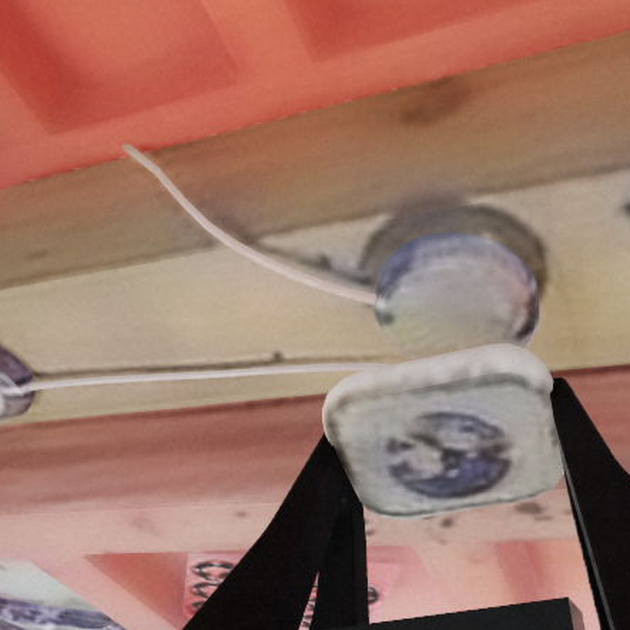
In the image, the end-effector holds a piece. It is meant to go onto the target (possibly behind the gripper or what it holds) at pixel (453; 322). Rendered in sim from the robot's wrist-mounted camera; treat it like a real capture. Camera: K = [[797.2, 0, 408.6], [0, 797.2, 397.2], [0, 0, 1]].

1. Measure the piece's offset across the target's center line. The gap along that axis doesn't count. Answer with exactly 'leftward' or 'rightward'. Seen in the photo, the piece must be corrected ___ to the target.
leftward

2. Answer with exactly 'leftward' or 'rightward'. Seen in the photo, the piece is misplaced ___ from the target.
rightward

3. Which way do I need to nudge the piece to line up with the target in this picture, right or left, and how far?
Left, 1 mm

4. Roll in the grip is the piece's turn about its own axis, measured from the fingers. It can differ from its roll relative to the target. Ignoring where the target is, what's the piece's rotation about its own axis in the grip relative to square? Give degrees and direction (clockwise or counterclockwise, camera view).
2° counterclockwise

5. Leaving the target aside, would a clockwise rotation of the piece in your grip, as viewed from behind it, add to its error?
No

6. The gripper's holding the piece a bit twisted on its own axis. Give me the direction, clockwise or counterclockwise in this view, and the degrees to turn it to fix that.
Clockwise, 2°

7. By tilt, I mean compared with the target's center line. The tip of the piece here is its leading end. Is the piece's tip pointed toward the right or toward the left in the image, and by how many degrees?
Toward the left, 5°

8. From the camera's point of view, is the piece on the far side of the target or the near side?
The far side

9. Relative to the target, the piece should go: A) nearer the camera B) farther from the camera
A

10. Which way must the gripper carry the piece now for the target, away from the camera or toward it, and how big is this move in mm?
Toward the camera, 9 mm.

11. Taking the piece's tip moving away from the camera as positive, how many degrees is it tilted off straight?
10°
